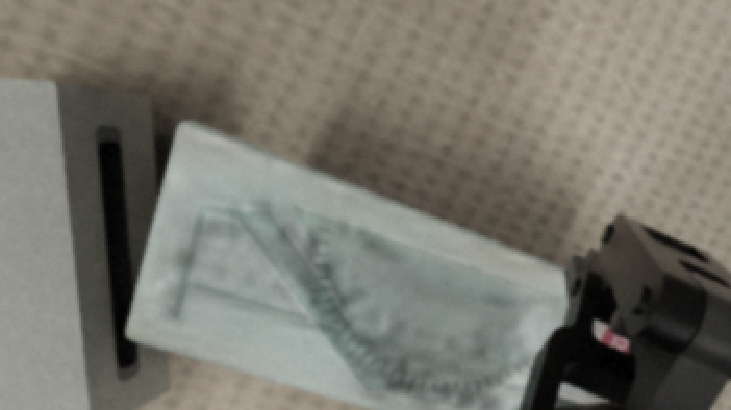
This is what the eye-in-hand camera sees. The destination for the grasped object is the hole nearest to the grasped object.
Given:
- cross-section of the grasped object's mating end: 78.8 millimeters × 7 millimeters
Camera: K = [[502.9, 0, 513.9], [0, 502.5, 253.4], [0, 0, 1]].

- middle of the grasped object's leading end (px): [152, 233]
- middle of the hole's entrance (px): [119, 258]
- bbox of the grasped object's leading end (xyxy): [120, 118, 186, 338]
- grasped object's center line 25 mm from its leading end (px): [232, 260]
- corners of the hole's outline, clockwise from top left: [97, 140], [120, 141], [137, 362], [118, 371]
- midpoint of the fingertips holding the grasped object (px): [548, 363]
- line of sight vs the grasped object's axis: 68°
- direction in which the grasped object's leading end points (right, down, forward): [-0.91, -0.36, -0.22]
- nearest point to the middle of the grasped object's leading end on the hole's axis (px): [169, 265]
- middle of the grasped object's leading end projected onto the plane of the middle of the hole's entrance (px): [99, 227]
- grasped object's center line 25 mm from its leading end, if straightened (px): [221, 241]
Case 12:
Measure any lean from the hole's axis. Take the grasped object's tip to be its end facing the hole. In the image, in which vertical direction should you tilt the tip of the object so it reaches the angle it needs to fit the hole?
Down
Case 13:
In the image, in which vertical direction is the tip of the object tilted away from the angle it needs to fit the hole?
Up
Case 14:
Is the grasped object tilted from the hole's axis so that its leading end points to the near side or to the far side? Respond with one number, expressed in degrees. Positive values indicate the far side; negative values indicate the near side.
-23
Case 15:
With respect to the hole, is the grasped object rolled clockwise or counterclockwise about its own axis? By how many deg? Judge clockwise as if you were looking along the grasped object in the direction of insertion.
4° counterclockwise
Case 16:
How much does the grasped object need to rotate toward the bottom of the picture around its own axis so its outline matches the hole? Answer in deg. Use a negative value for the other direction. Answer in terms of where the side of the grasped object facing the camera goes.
-4
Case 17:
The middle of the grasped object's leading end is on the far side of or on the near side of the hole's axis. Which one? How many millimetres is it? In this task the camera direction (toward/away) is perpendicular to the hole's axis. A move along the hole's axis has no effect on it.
8.9 mm to the near side
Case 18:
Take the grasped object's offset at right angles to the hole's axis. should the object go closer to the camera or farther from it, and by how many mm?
farther from the camera, 8.9 mm
